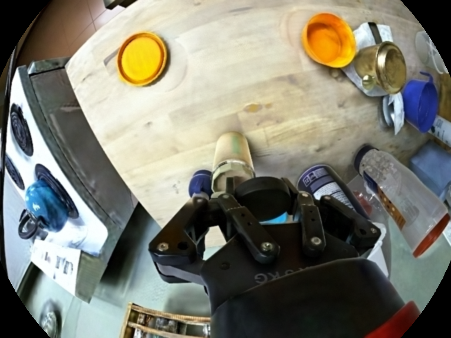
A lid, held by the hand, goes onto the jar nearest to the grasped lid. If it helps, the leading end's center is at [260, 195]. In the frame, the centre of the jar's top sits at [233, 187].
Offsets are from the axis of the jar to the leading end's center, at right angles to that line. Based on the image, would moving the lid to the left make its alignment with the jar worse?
No
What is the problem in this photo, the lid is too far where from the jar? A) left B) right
B
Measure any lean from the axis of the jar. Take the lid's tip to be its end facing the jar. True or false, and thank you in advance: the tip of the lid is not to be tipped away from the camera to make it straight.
False
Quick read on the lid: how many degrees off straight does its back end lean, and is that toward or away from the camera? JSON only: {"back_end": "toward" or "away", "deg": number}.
{"back_end": "away", "deg": 10}
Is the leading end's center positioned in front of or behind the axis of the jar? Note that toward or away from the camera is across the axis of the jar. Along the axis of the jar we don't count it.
In front
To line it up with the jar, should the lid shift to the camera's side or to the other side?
the other side
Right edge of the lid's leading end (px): [288, 192]
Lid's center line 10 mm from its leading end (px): [262, 205]
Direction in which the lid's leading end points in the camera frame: [0.02, -0.68, 0.73]
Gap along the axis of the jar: 2.1 cm
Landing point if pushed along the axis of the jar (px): [257, 181]
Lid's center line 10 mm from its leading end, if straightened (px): [262, 203]
